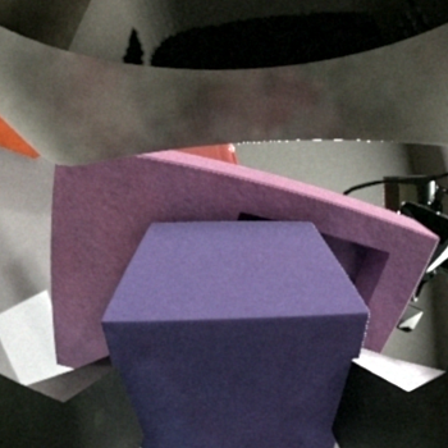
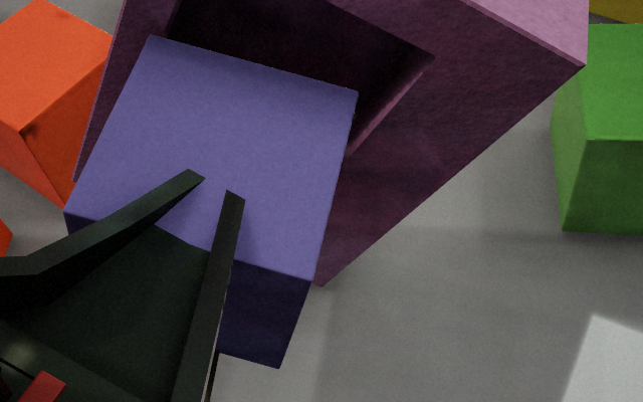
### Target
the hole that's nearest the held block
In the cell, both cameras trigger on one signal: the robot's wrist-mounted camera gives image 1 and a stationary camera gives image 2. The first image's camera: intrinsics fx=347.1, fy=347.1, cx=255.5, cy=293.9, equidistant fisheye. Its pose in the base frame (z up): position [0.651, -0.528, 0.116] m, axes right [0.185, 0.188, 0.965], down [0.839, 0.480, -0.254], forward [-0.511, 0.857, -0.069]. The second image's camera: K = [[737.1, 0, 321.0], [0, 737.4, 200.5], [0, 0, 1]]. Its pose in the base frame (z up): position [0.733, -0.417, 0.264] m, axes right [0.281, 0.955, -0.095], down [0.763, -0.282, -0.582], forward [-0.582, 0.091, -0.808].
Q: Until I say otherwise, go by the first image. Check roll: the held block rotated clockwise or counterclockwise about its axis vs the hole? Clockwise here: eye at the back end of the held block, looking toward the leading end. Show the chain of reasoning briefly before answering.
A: Across its leading end, its midline runs from (159, 294) to (308, 292)
Matched to the hole, that would run from (159, 278) to (304, 307)
So it's rolled about 14° counterclockwise
Answer: Counterclockwise
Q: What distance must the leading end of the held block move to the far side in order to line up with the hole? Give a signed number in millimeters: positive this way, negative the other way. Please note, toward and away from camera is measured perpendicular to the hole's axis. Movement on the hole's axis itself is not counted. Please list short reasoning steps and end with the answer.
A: The first image: leading end at (234, 293), hole at (296, 304)
The second image: leading end at (245, 127), hole at (277, 75)
Let g be the gap along the axis, d the offset away from the first image's camera, and s the offset to the right in the first image
s ≈ -23.9 mm
In the first image it looks -11.6 mm out along the axis: 0.55 g + 0.83 d + 0.13 s = -11.6
In the second image it looks 18.2 mm out along the axis: 0.75 g - 0.2 d - 0.63 s = 18.2
Solving: g = 1.2 mm, d = -11.1 mm
Answer: +11.1
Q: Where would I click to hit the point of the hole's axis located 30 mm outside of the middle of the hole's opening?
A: (310, 349)
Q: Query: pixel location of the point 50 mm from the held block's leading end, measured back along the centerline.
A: (238, 383)
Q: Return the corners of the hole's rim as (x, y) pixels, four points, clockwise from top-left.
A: (239, 211), (393, 253), (335, 371), (203, 350)
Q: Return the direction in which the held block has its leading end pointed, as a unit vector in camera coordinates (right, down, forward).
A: [-0.07, -0.50, 0.86]
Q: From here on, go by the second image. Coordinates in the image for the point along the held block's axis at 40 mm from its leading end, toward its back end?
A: (205, 237)
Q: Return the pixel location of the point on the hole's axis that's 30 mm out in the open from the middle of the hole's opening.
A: (246, 159)
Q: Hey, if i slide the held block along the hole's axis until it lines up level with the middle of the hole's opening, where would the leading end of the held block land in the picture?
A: (246, 125)
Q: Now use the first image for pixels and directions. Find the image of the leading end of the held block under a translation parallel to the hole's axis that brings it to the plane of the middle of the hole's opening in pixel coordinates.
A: (234, 291)
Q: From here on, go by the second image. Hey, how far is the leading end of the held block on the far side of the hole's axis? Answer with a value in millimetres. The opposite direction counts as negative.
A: +26.2
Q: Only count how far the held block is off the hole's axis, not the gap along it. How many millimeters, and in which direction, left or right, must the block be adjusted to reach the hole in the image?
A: 3.1 mm, right
